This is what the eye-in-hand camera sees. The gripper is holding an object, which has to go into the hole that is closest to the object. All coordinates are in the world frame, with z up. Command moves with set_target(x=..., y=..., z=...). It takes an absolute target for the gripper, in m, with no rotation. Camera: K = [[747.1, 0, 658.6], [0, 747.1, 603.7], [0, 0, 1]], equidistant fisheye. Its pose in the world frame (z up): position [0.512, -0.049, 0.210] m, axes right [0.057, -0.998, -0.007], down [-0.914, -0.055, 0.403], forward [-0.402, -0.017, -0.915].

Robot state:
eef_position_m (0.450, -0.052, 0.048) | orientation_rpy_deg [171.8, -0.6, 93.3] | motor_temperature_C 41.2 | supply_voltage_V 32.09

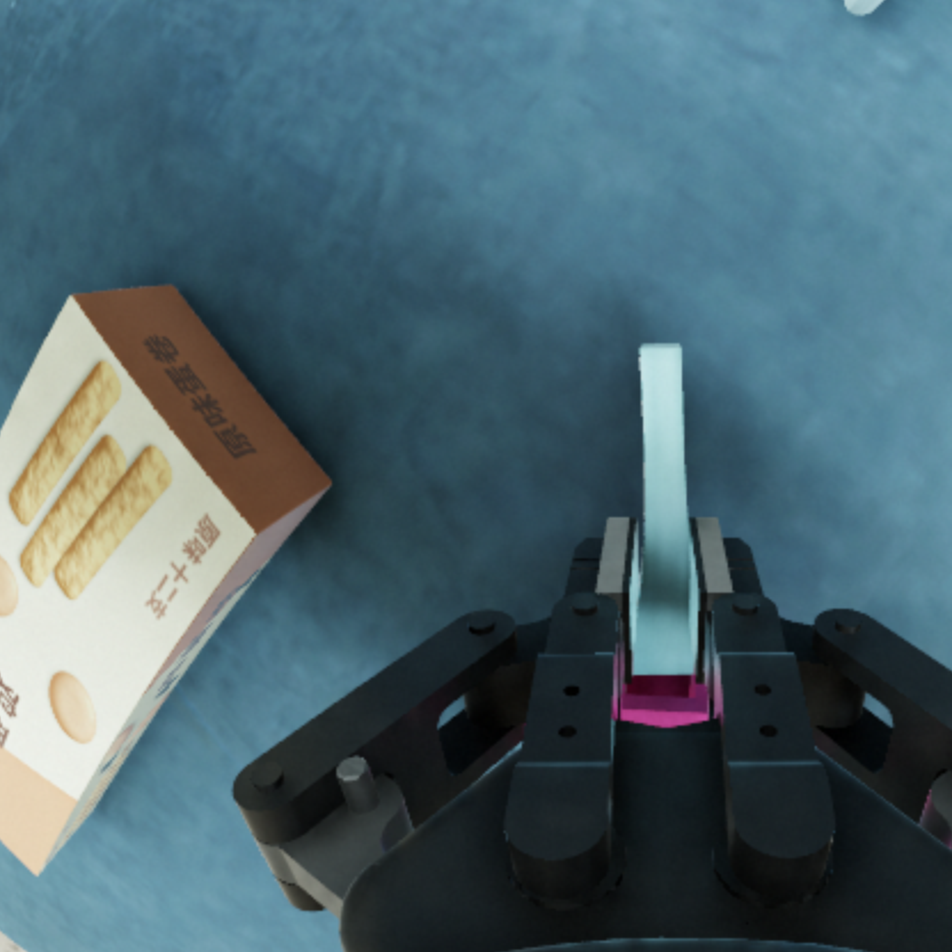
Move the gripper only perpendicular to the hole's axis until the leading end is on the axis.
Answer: set_target(x=0.450, y=-0.052, z=0.050)
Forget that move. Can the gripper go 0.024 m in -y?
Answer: set_target(x=0.450, y=-0.076, z=0.048)
